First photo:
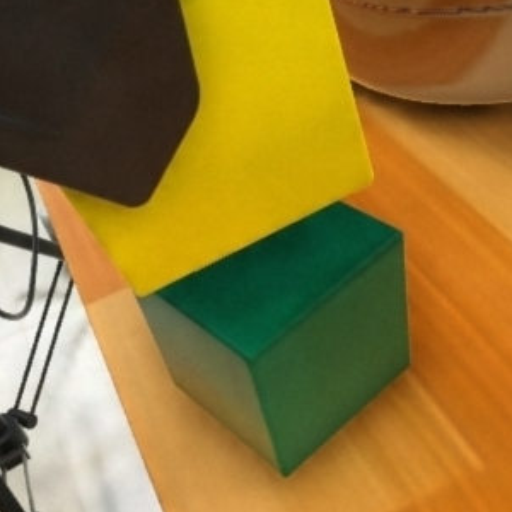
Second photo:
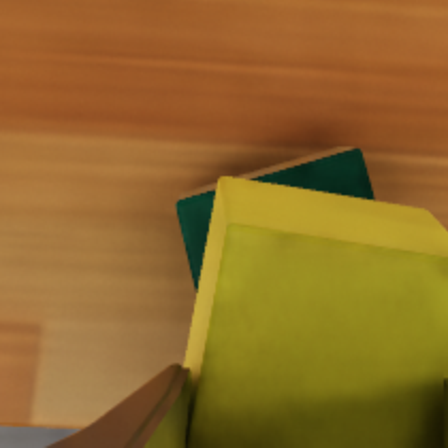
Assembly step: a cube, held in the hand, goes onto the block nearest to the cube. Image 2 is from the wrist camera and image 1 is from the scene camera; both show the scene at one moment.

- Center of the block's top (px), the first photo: (256, 246)
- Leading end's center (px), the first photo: (220, 169)
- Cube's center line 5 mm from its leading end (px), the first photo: (205, 138)
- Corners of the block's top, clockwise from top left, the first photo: (118, 262), (264, 159), (408, 229), (246, 360)
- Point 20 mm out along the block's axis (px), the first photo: (224, 122)
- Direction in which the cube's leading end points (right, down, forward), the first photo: [0.34, 0.54, 0.77]
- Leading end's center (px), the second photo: (305, 302)
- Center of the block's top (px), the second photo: (294, 273)
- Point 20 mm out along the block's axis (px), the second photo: (302, 289)
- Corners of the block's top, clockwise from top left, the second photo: (173, 199), (363, 146), (416, 348), (220, 408)
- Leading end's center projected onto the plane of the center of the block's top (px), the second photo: (299, 289)
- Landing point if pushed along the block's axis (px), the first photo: (244, 256)
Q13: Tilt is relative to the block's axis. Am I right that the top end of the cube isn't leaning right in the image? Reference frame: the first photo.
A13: Yes
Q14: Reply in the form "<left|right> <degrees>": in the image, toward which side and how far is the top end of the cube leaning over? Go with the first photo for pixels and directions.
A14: left 8.0
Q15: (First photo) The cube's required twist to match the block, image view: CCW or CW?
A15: CCW
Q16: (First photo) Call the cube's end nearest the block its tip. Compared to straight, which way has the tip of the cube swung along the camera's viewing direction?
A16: Away from the camera
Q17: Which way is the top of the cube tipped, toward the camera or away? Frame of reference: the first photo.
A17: toward
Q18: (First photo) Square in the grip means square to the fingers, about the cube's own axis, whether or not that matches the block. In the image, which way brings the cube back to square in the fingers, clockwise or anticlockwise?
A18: anticlockwise
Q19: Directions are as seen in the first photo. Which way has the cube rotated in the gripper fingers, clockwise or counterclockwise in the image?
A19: Clockwise
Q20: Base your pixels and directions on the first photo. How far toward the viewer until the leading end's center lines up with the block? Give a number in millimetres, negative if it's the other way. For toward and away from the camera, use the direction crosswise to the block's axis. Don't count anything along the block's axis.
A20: -1.3
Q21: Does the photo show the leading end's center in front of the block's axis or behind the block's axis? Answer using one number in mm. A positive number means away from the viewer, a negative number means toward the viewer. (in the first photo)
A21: -1.3
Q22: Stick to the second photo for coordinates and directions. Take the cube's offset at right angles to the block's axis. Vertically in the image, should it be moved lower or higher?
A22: Higher
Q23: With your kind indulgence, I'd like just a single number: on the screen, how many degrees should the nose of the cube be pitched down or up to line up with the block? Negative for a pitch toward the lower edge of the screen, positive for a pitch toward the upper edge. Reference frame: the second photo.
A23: -9.0°
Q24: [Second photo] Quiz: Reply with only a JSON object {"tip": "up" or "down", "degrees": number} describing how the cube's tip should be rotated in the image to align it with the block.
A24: {"tip": "down", "degrees": 9.0}
